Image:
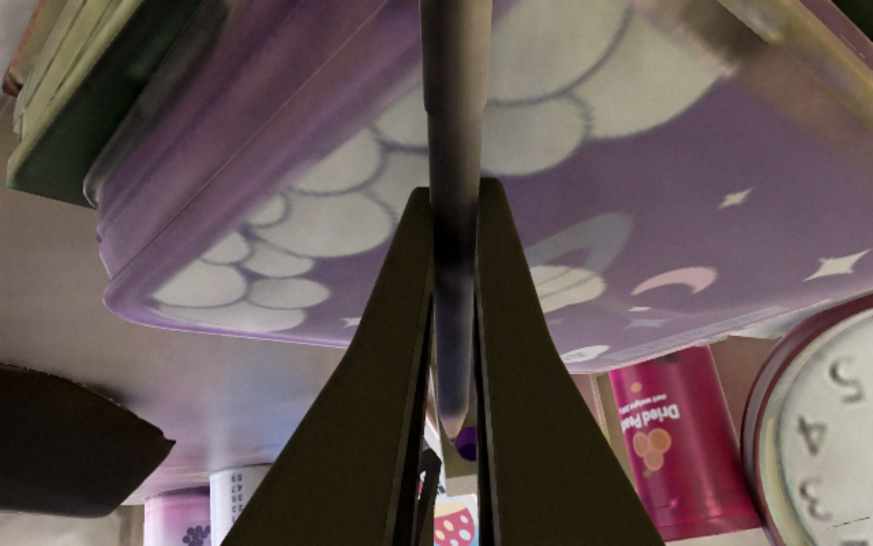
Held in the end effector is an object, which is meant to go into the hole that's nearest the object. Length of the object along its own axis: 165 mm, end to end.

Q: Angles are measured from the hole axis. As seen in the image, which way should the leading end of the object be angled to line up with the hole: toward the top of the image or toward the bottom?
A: top

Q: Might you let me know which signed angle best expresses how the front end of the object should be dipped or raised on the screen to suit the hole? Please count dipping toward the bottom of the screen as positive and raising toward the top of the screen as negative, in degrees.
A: -11°
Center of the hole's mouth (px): (472, 443)
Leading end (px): (452, 442)
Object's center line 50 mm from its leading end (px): (452, 350)
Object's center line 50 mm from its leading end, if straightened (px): (452, 397)
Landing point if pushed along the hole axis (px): (452, 444)
